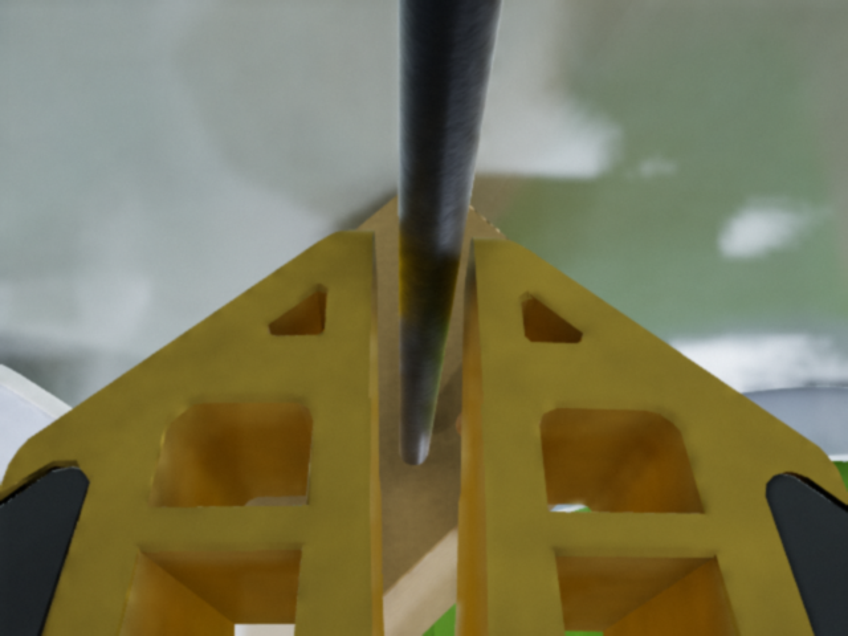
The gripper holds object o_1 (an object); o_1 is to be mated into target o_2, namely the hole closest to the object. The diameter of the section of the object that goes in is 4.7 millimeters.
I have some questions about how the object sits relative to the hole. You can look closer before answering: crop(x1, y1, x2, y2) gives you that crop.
crop(280, 360, 510, 590)
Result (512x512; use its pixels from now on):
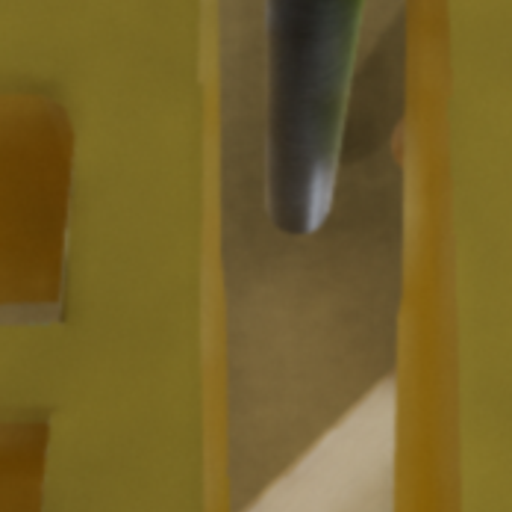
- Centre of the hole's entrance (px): [430, 142]
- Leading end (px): [297, 207]
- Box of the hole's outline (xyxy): [391, 105, 469, 179]
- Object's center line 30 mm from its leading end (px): [309, 53]
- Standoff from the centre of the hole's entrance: 2 mm
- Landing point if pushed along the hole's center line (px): [301, 217]
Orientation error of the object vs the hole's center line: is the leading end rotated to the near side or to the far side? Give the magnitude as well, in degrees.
Far side, 4 degrees
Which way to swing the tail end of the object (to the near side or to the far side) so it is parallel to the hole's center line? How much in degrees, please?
Far side, 4 degrees
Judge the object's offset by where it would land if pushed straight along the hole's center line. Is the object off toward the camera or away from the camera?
toward the camera
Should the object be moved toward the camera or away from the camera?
away from the camera
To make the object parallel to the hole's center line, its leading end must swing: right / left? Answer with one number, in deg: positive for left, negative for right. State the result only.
-8
